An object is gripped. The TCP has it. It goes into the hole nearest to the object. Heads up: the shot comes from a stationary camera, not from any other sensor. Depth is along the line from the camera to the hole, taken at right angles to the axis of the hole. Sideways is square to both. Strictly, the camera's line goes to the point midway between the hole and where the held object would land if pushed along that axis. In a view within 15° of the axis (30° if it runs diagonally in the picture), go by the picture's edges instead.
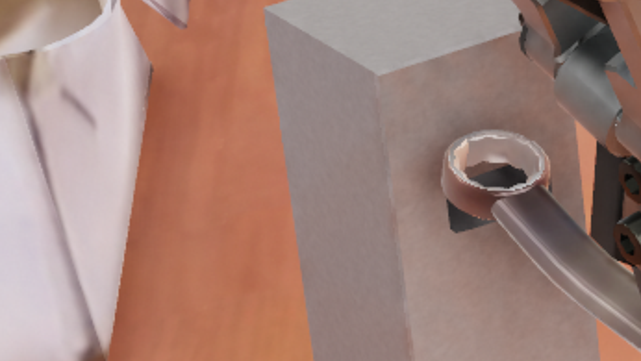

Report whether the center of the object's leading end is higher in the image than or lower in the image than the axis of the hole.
higher
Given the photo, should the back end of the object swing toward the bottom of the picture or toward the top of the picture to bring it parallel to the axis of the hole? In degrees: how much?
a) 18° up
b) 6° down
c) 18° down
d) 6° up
d
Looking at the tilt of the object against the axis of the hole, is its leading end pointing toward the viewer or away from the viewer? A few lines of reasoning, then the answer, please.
If it were straight, the object would be seen about 35° from end-on
It's seen about 54° from end-on
Its back end leans 54 - 35 = 19° away from the viewer, so its leading end points toward the viewer
Answer: toward
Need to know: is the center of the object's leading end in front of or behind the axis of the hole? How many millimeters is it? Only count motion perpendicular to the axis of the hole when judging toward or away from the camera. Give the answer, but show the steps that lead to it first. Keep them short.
Leading end at x=461, y=147, hole at x=499, y=193
Gap along the axis ≈ 2.1 mm
Pushed straight in, it lands at x=453, y=142
Its miss has a component of 65.9 px toward the viewer
Scale that way ≈ 6.02 px/mm
Offset = 65.9 / 6.02 = 10.9 mm
Answer: in front, 10.9 mm
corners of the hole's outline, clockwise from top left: x=444, y=186, x=547, y=151, x=553, y=201, x=451, y=236
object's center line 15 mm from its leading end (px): x=534, y=203
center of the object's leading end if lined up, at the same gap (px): x=507, y=198
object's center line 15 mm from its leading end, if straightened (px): x=519, y=181
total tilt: 19°
